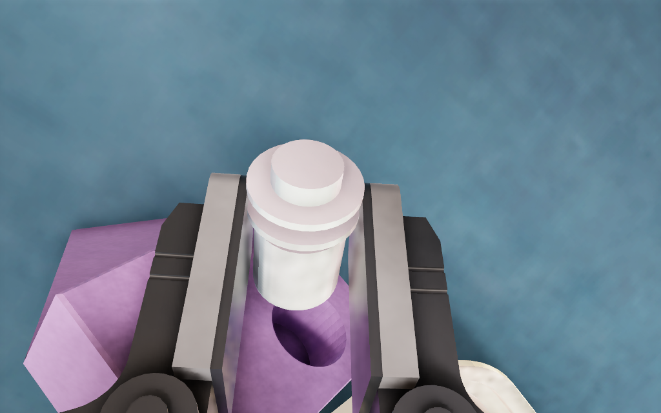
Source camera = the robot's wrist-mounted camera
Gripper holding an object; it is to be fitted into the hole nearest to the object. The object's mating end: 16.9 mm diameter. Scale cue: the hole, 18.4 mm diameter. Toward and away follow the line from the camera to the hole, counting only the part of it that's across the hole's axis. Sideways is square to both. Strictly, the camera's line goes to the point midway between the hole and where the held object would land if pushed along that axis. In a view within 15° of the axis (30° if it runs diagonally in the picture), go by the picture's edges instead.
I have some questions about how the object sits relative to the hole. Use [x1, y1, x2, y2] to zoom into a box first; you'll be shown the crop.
[100, 43, 470, 413]
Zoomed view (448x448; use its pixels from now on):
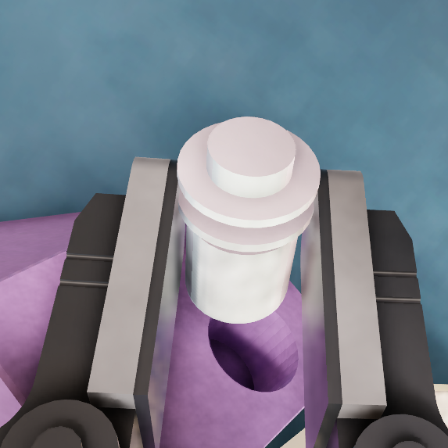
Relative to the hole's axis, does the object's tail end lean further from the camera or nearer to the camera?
Nearer
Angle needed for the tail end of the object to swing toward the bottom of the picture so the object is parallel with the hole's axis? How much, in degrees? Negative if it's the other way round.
21
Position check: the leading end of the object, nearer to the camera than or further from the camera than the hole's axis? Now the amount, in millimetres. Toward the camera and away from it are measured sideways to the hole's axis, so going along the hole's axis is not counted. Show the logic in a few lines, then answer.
Leading end at (236, 285), hole at (254, 343)
Gap along the axis ≈ 10.0 mm
Pushed straight in, it lands at (208, 314)
Its miss has a component of 13.5 px nearer to the camera
Scale that way ≈ 4.3 px/mm
Offset = 13.5 / 4.3 = 3.1 mm
Final answer: 3.1 mm nearer
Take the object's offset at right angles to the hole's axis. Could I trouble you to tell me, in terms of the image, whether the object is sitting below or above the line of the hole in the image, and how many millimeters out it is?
Above, 9.2 mm
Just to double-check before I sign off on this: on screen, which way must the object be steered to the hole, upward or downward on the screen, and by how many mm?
Downward, 9.2 mm
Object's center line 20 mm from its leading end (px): (245, 203)
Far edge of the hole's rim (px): (279, 316)
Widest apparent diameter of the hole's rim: 105 px
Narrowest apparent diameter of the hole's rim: 78 px
